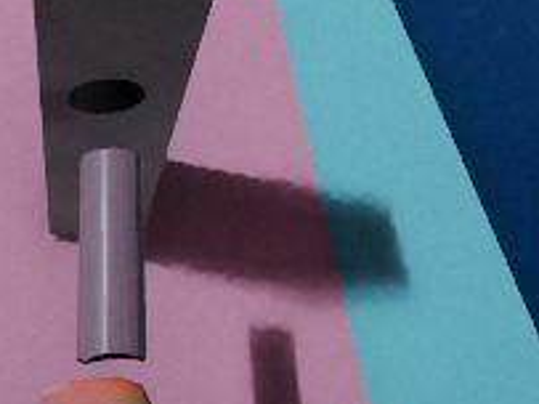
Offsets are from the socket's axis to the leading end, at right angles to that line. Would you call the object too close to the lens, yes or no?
Yes
